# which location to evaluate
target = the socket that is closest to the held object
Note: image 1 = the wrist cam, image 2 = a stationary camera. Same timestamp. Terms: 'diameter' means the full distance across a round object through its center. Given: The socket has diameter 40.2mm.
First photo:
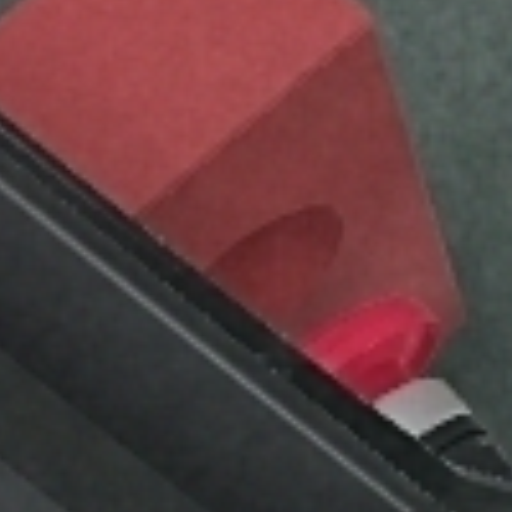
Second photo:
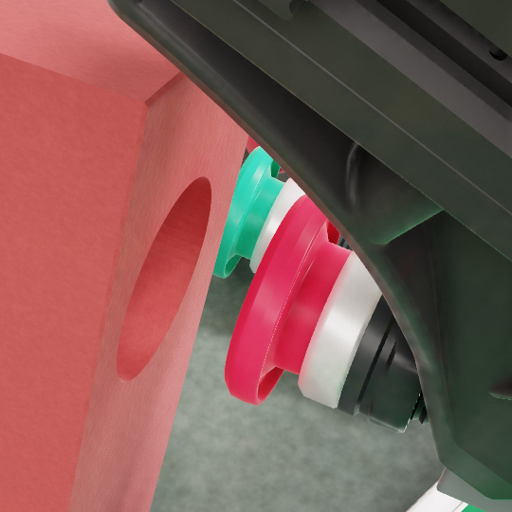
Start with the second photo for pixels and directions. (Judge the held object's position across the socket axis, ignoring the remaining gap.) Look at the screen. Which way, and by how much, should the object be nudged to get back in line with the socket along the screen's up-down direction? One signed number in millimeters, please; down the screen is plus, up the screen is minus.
+4.9 mm
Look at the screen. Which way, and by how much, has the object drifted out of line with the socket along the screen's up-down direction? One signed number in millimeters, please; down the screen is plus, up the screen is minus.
-4.9 mm
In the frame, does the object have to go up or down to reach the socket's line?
It has to go down in the frame.
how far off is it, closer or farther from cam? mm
closer, 3.1 mm
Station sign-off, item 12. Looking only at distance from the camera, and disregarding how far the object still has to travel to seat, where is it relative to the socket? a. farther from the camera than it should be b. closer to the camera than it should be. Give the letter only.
b
